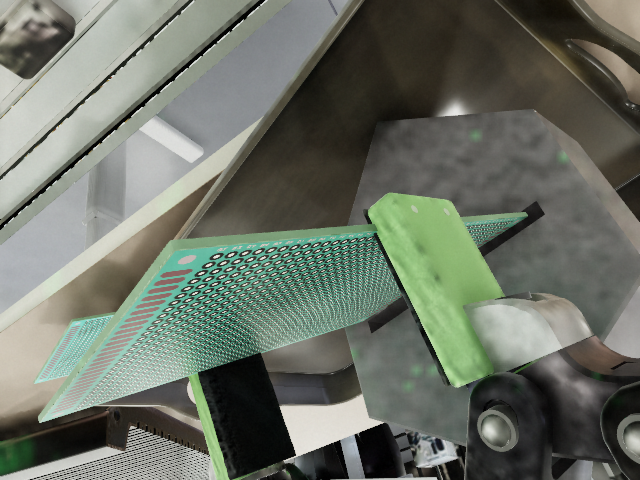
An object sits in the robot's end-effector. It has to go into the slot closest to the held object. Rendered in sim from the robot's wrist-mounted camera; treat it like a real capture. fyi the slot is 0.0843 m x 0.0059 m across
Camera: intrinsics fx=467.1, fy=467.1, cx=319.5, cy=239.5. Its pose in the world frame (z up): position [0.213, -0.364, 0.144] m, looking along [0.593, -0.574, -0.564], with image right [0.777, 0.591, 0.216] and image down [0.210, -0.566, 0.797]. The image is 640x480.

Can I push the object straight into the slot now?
Not yet. Tilt the object's back end 15 degrees up in the image and 11 degrees away from the camera, pivoting on its leading end. Roll it 3 degrees counterclockwise, as seen from its back end. Then push it straight in.
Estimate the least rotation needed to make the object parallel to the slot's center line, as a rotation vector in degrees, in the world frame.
[0, -18, -2]
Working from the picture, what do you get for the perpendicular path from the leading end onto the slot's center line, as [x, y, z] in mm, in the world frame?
[0.0, 0.1, -0.6]
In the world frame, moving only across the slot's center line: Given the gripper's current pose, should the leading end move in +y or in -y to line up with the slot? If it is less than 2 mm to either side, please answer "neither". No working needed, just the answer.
neither
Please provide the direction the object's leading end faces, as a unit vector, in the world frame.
[0.95, 0.04, -0.31]
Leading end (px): (432, 274)
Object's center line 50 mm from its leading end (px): (342, 296)
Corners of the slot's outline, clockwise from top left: (367, 321), (536, 200), (545, 214), (371, 333)
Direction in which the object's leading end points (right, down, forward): [0.69, -0.07, 0.72]
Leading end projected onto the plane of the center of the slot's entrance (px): (443, 277)
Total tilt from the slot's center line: 18 degrees
